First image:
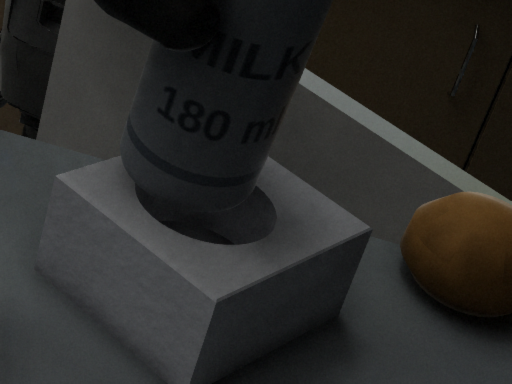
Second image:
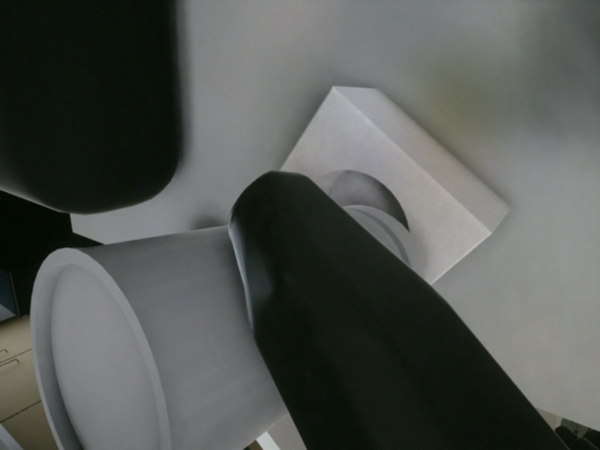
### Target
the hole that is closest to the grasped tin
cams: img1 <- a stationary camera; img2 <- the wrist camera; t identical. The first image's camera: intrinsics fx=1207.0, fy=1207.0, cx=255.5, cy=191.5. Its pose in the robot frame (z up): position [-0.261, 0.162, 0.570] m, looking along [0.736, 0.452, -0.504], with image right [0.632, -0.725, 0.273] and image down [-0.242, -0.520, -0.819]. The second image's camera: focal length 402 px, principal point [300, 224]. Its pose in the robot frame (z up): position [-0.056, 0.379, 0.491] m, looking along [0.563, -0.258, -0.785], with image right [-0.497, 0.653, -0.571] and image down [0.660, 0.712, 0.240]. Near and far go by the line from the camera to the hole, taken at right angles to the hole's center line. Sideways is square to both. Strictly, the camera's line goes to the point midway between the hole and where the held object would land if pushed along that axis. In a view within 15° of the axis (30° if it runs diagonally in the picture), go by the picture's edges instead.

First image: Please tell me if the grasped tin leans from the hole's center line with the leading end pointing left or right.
left
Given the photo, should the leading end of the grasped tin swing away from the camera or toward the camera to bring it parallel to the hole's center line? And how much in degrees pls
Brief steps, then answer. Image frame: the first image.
If it were straight, the grasped tin would be seen about 60° from end-on
It's seen about 53° from end-on
Its rear end leans 60 - 53 = 7° toward the camera, so its leading end points away from the camera
So: 7 degrees toward
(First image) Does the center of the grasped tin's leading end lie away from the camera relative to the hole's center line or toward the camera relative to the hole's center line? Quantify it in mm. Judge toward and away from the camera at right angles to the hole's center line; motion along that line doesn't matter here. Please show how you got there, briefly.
The first image: leading end at [187, 166], hole at [206, 200]
The second image: leading end at [363, 269], hole at [348, 233]
Let g be the gap along the axis, d the offset away from the first image's camera, and s the offset to the right in the first image
s ≈ -9.7 mm
In the first image it looks 9.2 mm out along the axis: 0.85 g + 0.52 d + 0.01 s = 9.2
In the second image it looks 14.3 mm across the axis (down is positive): 0.79 d - 0.61 s = 14.3
Solving: g = 4.4 mm, d = 10.6 mm
So: 10.6 mm away
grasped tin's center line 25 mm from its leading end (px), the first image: [208, 108]
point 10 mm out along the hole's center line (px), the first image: [214, 175]
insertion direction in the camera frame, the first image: [-0.27, 0.82, 0.50]
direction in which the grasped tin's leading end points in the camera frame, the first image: [-0.31, 0.74, 0.60]
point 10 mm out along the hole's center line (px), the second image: [335, 240]
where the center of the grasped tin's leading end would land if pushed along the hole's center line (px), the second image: [368, 265]
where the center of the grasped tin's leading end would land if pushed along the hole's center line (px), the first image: [183, 176]
